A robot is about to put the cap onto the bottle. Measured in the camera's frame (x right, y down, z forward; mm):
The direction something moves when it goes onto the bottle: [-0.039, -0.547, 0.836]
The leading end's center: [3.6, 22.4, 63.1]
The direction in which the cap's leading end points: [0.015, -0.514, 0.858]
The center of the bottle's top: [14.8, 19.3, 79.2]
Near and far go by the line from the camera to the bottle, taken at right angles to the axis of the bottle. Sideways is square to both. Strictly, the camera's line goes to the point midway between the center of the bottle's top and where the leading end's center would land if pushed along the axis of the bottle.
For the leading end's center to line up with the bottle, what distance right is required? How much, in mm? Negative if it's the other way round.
10.3

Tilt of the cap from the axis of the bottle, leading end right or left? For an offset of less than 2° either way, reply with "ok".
right

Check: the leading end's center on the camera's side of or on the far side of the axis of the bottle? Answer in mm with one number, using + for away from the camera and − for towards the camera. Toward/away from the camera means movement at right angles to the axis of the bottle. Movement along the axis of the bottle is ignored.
-8.4

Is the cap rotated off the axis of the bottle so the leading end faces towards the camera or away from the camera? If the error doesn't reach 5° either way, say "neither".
neither
